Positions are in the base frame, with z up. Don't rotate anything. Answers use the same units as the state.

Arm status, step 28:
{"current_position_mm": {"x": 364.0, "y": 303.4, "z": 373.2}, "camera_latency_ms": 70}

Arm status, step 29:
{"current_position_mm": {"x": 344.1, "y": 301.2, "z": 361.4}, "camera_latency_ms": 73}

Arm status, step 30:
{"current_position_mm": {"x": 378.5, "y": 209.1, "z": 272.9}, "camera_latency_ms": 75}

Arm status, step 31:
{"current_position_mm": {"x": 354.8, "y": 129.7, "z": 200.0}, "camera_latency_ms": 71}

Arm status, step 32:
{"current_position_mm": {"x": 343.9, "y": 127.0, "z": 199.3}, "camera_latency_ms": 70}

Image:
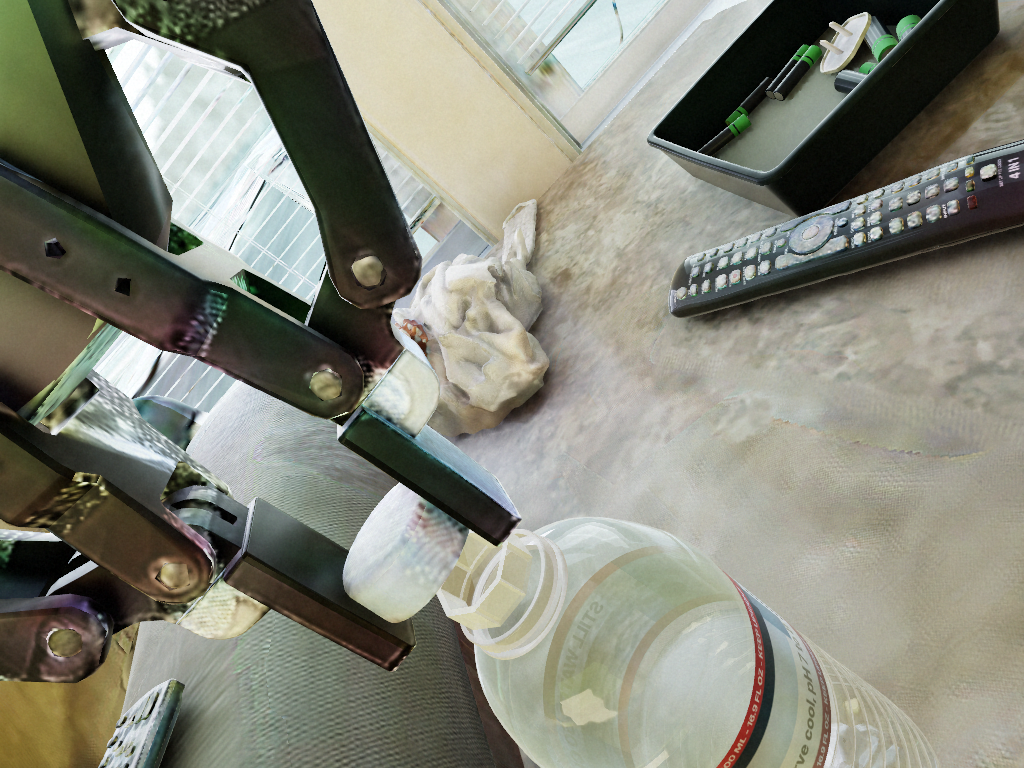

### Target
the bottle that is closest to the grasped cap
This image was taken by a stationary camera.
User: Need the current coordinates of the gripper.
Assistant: {"x": 343.9, "y": 127.0, "z": 199.3}
